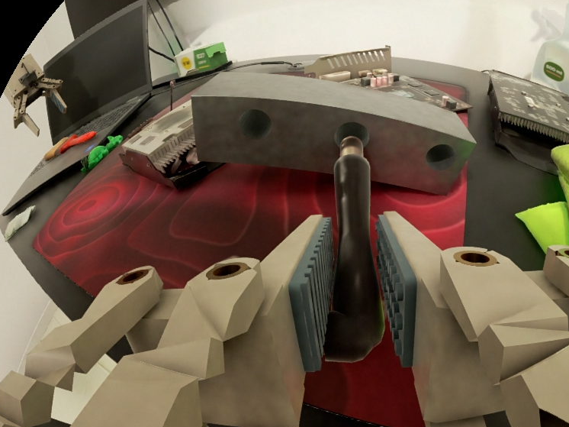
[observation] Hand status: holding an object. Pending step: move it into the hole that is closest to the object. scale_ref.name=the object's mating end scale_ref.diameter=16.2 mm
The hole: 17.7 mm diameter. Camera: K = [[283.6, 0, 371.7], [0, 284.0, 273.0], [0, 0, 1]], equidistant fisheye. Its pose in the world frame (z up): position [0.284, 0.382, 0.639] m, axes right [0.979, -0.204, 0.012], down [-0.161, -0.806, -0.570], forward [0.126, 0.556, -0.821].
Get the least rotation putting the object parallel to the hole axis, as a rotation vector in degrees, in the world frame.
[0, 0, 0]
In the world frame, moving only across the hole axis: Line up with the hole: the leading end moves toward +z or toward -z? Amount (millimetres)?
+z, 3 mm
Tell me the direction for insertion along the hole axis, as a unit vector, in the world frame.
[0.15, 0.99, 0.00]
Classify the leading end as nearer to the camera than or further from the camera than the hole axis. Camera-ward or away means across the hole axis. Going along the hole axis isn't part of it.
Further
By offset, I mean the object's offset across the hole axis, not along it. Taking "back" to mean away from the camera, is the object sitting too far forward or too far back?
too far back
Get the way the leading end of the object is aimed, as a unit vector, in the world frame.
[0.15, 0.99, 0.00]
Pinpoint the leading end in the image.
(351, 143)
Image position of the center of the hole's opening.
(351, 137)
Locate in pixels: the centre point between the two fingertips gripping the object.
(354, 244)
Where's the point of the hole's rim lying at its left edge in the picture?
(334, 137)
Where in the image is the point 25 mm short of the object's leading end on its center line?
(351, 170)
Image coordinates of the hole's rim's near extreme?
(351, 121)
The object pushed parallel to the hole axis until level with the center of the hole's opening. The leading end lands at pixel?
(351, 142)
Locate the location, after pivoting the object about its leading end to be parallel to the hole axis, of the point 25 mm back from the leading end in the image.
(351, 170)
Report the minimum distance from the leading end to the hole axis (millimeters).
3 mm
